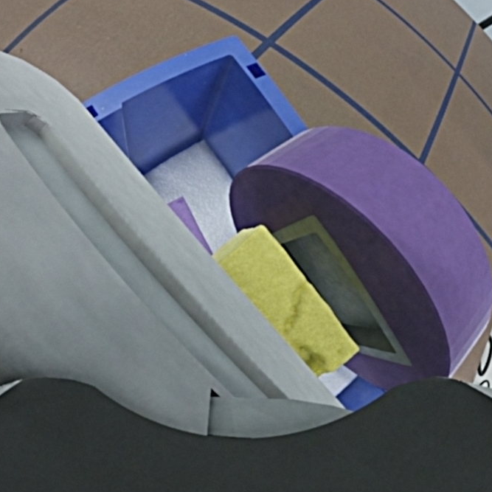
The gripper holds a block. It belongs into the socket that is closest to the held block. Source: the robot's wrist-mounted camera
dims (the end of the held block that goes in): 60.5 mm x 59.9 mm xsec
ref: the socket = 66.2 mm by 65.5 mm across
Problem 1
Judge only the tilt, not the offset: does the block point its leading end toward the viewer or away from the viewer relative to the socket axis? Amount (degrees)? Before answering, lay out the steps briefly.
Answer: Leading end at (295,279)
10 mm back along its center line: (277,295)
If it were straight, that would be at (278,294)
The difference has a component of 1.4 px away from the viewer
At about 0.65 px/mm, that's 1.4 / 0.65 = 2.2 mm
Its tail end leans asin(2.2 / 10) = 13° that way, so its leading end points toward the viewer
=> toward, 13°

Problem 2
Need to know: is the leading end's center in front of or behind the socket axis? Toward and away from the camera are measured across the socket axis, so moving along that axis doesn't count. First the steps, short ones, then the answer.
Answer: Leading end at (295,279), socket at (323,296)
Gap along the axis ≈ 11.7 mm
Pushed straight in, it lands at (313,263)
Its miss has a component of 15.1 px toward the viewer
Scale that way ≈ 0.82 px/mm
Offset = 15.1 / 0.82 = 18.4 mm
=> in front

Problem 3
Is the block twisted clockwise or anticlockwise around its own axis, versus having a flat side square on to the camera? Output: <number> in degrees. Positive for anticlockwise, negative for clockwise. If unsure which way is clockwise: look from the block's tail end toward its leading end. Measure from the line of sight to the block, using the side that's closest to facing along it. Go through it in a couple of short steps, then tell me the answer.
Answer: Across its leading end, its midline runs from (251,225) to (334,329)
Square to the camera, that would run from (250,228) to (339,331)
So it's rolled about 15° clockwise
=> -15

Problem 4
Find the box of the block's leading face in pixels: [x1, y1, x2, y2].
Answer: [242, 222, 363, 349]

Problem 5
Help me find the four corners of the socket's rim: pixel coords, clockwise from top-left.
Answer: (262,250), (316,231), (398,354), (326,337)

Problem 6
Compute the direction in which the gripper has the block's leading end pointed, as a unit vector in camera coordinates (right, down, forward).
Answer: [0.76, -0.65, 0.03]
